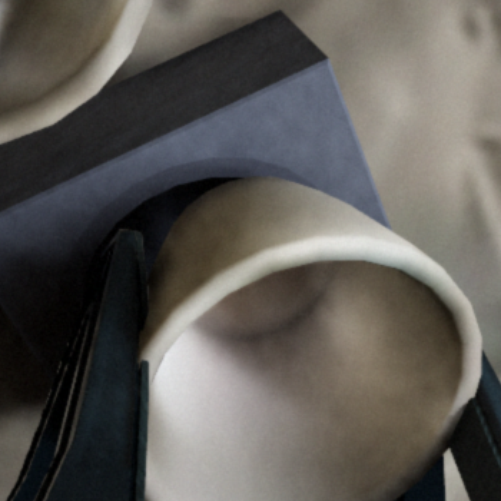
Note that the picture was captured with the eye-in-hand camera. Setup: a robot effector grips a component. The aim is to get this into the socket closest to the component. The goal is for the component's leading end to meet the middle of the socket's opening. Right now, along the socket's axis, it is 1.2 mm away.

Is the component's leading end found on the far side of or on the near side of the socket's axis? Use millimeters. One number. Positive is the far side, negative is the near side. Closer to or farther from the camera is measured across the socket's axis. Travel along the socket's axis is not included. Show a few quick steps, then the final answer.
Leading end at (247,250), socket at (211,290)
Gap along the axis ≈ 1.2 mm
Pushed straight in, it lands at (246,246)
Its miss has a component of 26.8 px to the near side
Scale that way ≈ 4.25 px/mm
Offset = 26.8 / 4.25 = 6.3 mm
Final answer: -6.3

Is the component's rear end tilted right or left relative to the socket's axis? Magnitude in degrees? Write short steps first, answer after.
Leading end at (247,250)
30 mm back along its center line: (292,360)
If it were straight, that would be at (294,359)
The difference has a component of 2.9 px left
At about 6.51 px/mm, that's 2.9 / 6.51 = 0.4 mm
Its rear end leans asin(0.4 / 30) = 1° that way, so its leading end points right
Final answer: left, 1°
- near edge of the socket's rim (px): (170,187)
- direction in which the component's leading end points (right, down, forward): [-0.25, -0.33, 0.91]
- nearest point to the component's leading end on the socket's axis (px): (212,294)
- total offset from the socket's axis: 11.1 mm
